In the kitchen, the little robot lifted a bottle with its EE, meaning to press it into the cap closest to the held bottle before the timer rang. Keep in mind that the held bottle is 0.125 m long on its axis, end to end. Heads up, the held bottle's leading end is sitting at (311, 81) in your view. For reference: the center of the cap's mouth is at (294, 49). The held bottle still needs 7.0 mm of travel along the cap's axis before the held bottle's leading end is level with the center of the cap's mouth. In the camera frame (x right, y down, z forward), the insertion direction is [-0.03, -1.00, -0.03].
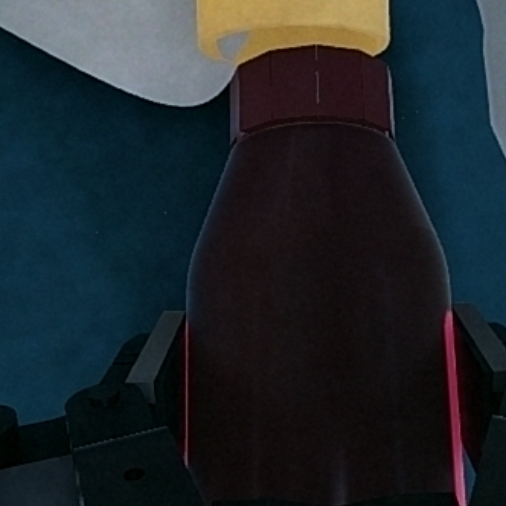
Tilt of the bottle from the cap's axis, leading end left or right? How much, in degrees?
0.1° right
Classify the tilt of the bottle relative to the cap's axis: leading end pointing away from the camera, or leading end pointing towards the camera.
away
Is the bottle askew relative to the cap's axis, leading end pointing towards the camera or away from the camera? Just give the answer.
away
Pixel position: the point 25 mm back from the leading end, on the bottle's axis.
(314, 186)
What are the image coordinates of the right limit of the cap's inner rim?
(379, 47)
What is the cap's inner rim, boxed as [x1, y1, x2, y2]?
[209, 25, 379, 67]
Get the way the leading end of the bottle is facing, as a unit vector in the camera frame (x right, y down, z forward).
[-0.03, -0.98, 0.19]
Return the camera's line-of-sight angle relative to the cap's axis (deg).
76.6
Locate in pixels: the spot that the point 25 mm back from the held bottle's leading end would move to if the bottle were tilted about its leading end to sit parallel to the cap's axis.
(314, 190)
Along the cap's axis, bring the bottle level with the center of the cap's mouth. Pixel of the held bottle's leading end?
(310, 51)
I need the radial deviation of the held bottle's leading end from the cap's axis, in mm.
4.3
